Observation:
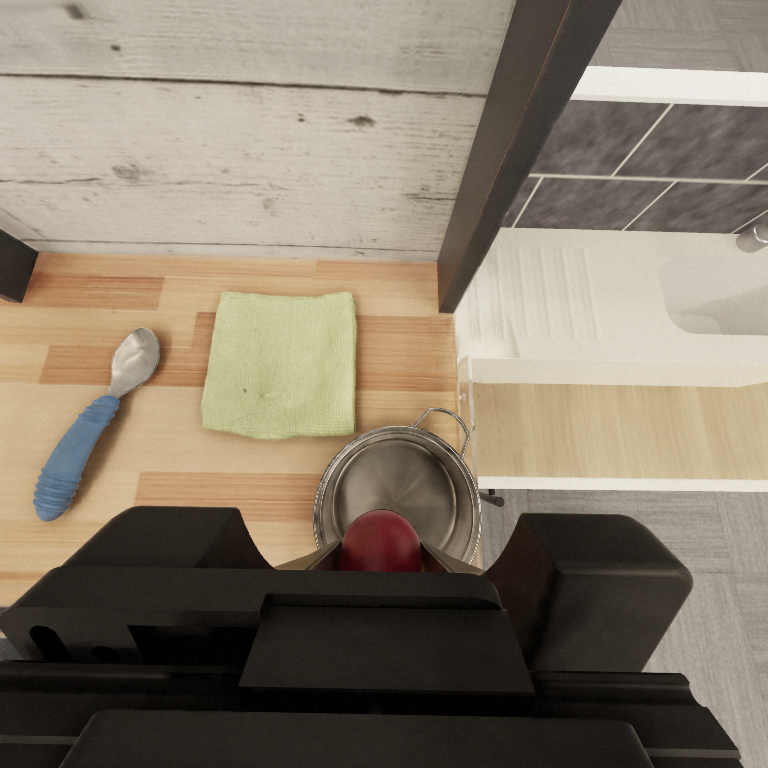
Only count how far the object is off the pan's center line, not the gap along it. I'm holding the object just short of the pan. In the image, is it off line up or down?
down
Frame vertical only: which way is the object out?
Toward the bottom
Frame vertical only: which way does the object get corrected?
Toward the top
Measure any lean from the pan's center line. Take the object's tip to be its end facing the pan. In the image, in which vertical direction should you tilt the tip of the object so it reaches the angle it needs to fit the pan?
Down
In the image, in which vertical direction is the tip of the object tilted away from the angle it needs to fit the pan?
Up
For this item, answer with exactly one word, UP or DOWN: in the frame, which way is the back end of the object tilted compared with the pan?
DOWN
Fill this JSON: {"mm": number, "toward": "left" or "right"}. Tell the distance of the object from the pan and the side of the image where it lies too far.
{"mm": 10.4, "toward": "left"}
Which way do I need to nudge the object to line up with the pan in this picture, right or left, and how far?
Right, 10.4 mm
